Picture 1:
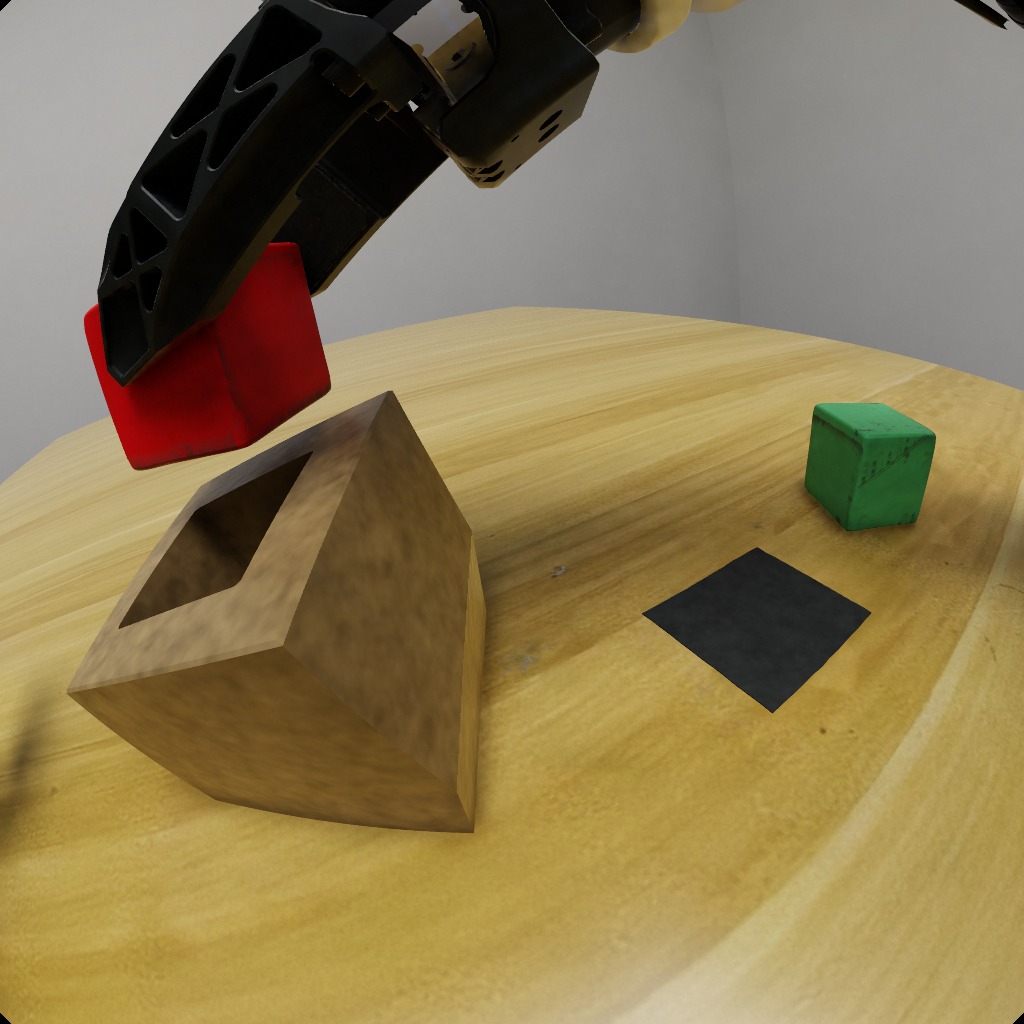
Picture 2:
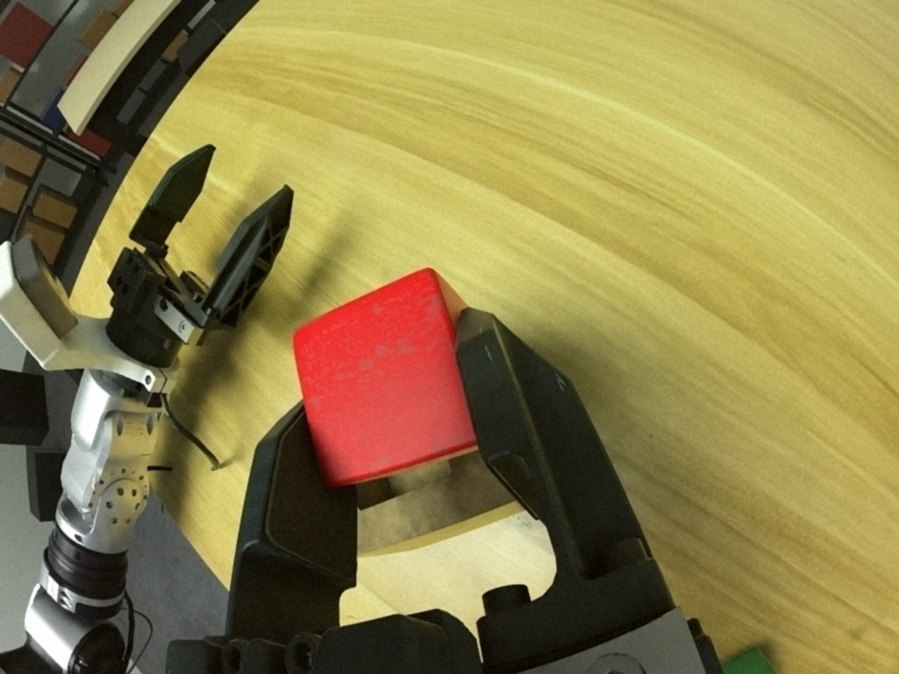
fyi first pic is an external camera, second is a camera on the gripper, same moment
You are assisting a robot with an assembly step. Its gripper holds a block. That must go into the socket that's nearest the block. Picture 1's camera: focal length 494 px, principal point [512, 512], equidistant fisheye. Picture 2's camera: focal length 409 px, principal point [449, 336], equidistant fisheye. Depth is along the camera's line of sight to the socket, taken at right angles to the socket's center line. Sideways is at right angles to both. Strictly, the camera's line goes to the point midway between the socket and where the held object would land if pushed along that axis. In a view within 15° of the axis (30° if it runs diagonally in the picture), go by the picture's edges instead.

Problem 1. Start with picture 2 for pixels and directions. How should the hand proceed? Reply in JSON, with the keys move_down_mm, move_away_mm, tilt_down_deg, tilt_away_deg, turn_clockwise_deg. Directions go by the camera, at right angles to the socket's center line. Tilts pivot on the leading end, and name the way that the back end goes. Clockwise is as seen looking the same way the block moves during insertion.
{"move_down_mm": 18.9, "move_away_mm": 22.2, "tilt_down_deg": -5, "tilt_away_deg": 14, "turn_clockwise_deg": -6}
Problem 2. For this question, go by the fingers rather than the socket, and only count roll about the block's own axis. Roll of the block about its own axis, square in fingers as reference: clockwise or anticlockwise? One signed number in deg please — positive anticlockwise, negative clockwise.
-5
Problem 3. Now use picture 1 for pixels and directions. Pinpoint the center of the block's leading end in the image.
[233, 429]
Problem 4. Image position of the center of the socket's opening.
[211, 537]
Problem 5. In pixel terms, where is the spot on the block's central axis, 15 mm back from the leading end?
[215, 371]
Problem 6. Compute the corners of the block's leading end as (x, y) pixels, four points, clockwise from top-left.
[130, 475], [223, 416], [336, 390], [249, 449]
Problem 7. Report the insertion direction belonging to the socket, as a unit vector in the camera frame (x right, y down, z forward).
[0.37, 0.74, 0.56]
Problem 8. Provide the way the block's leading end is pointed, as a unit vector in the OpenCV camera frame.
[0.16, 0.87, 0.47]
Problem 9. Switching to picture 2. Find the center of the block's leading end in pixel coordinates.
[435, 394]
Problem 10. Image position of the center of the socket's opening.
[387, 439]
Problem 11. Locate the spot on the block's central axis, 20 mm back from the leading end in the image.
[409, 388]
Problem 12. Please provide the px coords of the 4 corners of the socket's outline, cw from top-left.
[337, 411], [418, 364], [452, 473], [359, 511]
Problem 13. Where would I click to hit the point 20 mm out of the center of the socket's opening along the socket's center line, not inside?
[348, 431]
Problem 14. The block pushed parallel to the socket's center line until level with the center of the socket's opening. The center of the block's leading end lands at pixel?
[453, 401]
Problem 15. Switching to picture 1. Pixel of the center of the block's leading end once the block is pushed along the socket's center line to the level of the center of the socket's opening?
[258, 465]
